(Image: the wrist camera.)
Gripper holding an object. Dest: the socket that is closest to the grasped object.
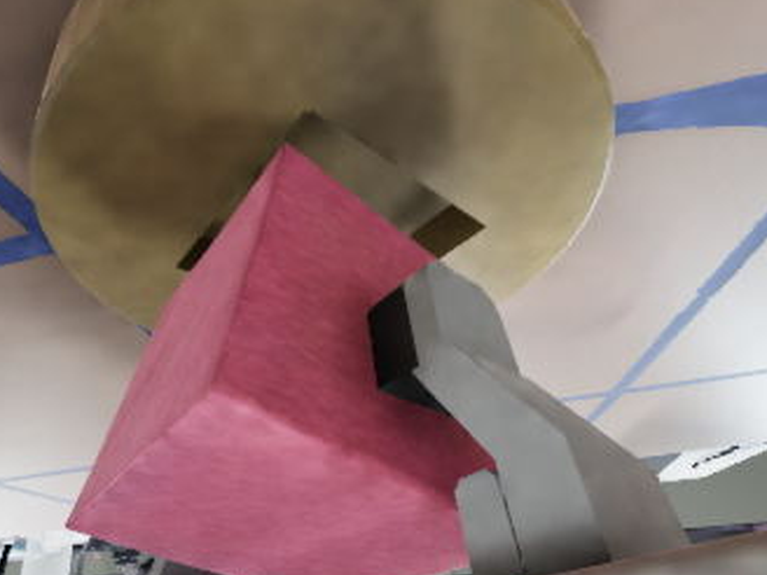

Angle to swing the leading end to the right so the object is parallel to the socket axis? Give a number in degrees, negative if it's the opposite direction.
-8
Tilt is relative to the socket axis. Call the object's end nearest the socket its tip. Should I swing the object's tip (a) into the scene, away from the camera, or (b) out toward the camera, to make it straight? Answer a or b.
b
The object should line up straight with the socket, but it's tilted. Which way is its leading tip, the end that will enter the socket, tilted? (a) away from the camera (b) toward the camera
a
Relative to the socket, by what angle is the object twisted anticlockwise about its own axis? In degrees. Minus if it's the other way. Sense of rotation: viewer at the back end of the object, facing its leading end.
1
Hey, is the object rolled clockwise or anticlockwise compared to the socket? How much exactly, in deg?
1 degree anticlockwise
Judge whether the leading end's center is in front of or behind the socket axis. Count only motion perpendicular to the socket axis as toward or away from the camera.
in front
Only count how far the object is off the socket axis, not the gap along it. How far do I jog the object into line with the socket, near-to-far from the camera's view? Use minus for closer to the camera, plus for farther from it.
+3.6 mm
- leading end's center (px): (316, 301)
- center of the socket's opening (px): (327, 247)
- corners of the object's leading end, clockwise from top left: (286, 139), (490, 295), (334, 399), (159, 308)
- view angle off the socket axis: 51 degrees
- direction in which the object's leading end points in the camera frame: [0.08, -0.74, 0.67]
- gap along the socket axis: 19.4 mm
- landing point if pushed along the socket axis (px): (310, 240)
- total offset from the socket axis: 5.7 mm
